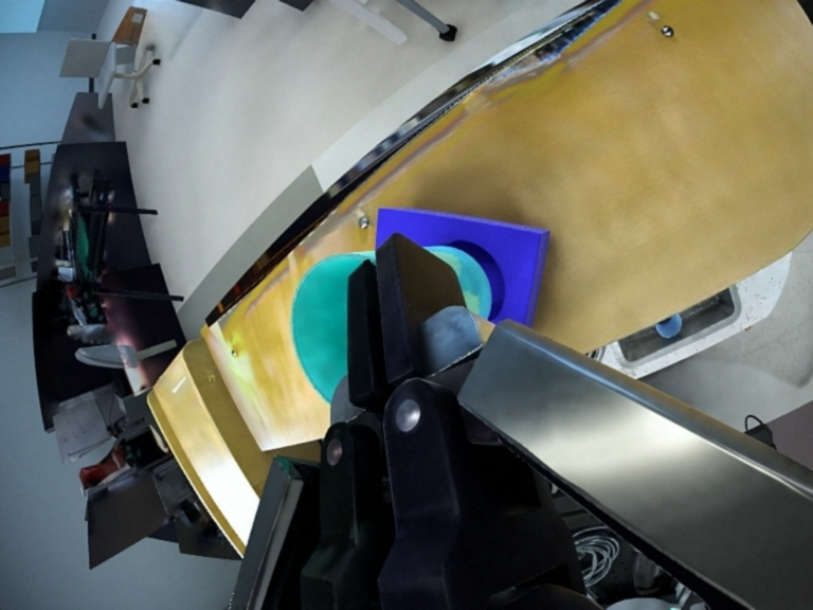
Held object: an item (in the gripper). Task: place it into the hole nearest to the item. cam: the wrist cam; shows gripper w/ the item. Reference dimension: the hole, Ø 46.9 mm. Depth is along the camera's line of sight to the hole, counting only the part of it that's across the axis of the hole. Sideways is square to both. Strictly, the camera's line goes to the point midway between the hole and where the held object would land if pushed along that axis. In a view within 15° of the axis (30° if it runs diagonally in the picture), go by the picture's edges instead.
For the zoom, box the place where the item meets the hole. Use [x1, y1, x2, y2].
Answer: [370, 210, 550, 390]
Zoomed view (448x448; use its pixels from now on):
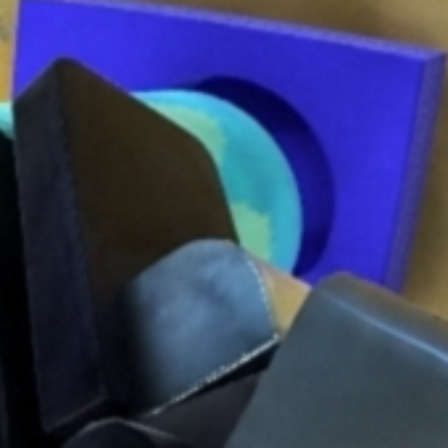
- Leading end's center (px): x=185, y=214
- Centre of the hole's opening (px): x=218, y=195
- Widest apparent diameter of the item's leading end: 246 px
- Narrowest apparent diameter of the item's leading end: 219 px
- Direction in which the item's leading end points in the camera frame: [0.49, -0.23, 0.84]
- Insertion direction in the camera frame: [0.49, -0.23, 0.84]
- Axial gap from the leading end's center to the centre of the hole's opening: 2.41 cm
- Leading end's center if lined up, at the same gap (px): x=167, y=222
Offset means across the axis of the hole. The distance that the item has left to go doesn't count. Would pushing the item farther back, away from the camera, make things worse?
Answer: No
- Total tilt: 0°
